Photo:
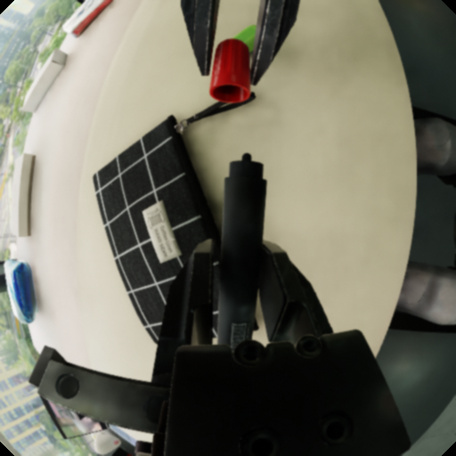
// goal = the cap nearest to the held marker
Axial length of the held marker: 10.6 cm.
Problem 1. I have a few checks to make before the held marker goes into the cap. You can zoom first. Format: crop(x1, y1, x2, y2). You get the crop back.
crop(120, 50, 370, 300)
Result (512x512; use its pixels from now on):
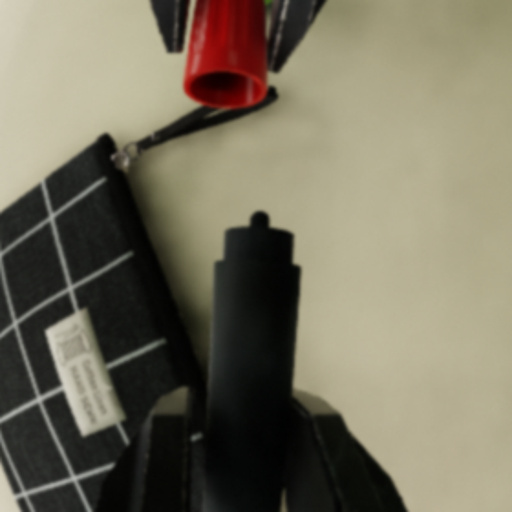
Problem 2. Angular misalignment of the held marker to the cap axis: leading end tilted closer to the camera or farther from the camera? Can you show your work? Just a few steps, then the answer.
If it were straight, the held marker would be seen about 75° from end-on
It's seen about 76° from end-on
Its back end leans 76 - 75 = 1° farther from the camera, so its leading end points closer to the camera
Final answer: closer
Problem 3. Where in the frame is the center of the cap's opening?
(225, 89)
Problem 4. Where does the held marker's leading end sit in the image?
(260, 210)
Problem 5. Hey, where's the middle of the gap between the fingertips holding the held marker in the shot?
(243, 390)
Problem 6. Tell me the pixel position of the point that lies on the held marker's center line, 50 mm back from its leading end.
(247, 435)
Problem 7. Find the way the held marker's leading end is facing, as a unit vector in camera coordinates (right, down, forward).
[0.05, -0.99, -0.11]
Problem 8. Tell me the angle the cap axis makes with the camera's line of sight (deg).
59 degrees
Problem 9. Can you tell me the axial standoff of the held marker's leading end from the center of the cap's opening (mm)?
29.6 mm
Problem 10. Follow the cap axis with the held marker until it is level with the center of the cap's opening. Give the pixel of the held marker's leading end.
(264, 95)
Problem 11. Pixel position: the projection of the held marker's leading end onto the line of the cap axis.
(217, 206)
